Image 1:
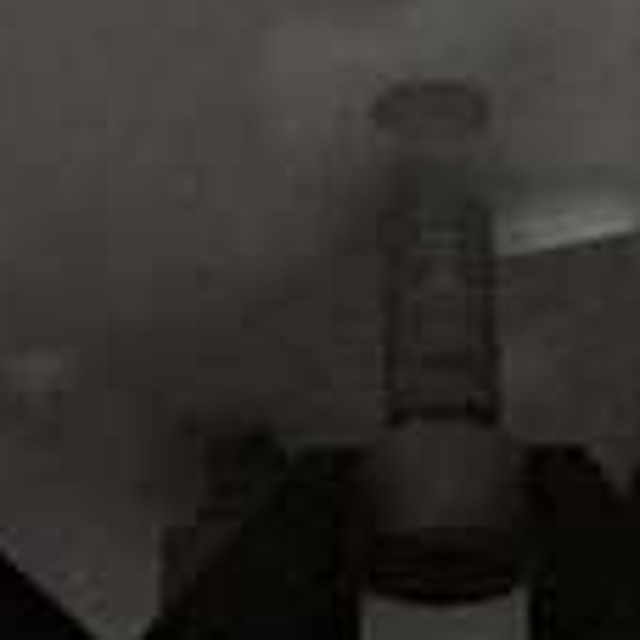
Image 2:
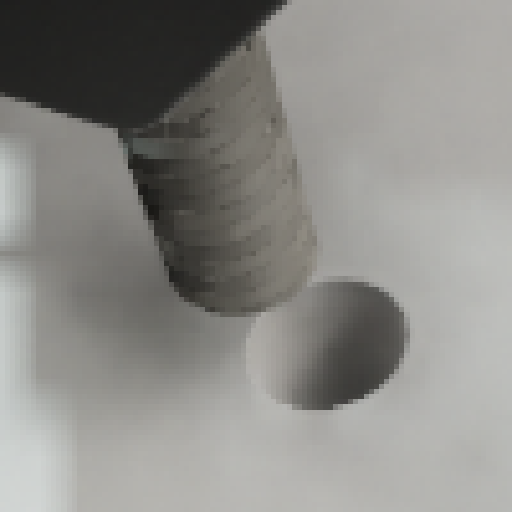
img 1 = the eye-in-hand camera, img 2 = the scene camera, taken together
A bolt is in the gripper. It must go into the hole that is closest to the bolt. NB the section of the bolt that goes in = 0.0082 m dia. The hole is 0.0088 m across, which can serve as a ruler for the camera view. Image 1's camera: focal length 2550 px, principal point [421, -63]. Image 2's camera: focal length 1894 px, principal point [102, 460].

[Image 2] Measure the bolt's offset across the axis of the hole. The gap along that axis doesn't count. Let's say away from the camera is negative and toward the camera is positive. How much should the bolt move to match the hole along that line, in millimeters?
+1.4 mm
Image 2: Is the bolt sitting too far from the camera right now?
Yes
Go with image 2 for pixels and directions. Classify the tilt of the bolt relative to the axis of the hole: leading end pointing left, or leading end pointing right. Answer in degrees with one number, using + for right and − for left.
-2
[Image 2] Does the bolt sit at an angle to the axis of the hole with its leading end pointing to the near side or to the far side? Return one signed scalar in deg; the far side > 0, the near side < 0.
0
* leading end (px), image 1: [438, 218]
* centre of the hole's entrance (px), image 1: [431, 115]
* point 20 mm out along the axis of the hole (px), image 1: [440, 349]
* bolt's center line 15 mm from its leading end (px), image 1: [441, 396]
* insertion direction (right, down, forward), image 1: [-0.03, -0.78, 0.62]
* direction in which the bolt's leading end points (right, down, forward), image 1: [-0.01, -0.77, 0.63]
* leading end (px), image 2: [243, 261]
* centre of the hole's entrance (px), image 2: [325, 341]
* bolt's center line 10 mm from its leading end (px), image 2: [203, 132]
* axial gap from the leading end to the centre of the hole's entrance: 7.1 mm
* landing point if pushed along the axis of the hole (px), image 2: [271, 339]
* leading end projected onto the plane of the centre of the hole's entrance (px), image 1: [434, 138]
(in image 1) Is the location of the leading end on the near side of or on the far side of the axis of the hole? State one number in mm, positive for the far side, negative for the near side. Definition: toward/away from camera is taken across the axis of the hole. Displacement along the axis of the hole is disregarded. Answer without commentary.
3.2
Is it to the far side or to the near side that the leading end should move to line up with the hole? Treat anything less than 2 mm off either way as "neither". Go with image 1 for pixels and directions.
near side
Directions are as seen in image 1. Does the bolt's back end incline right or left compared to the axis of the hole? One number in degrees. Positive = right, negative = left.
-1
